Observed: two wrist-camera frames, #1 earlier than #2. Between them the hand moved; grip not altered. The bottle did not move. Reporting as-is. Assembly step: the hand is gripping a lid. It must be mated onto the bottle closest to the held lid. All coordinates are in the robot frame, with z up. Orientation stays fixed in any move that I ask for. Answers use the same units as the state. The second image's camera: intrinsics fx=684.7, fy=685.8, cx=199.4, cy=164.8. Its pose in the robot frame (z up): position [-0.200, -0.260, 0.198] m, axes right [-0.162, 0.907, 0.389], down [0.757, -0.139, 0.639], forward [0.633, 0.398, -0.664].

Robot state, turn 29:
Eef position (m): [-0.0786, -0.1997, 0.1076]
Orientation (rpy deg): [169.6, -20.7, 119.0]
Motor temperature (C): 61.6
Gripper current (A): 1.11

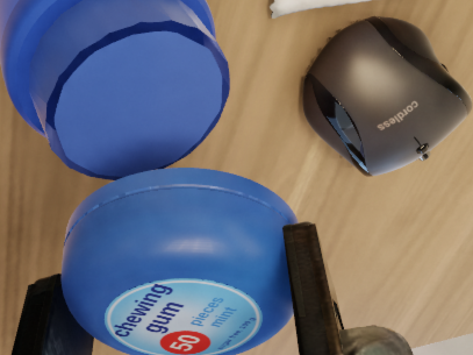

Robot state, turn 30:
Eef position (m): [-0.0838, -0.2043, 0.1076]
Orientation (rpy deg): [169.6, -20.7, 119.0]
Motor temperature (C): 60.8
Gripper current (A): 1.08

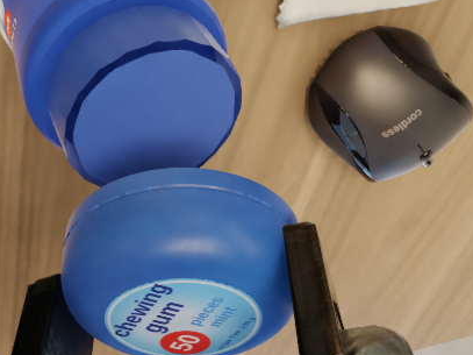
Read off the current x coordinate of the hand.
-0.0838
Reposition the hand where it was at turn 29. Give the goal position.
[-0.0786, -0.1997, 0.1076]
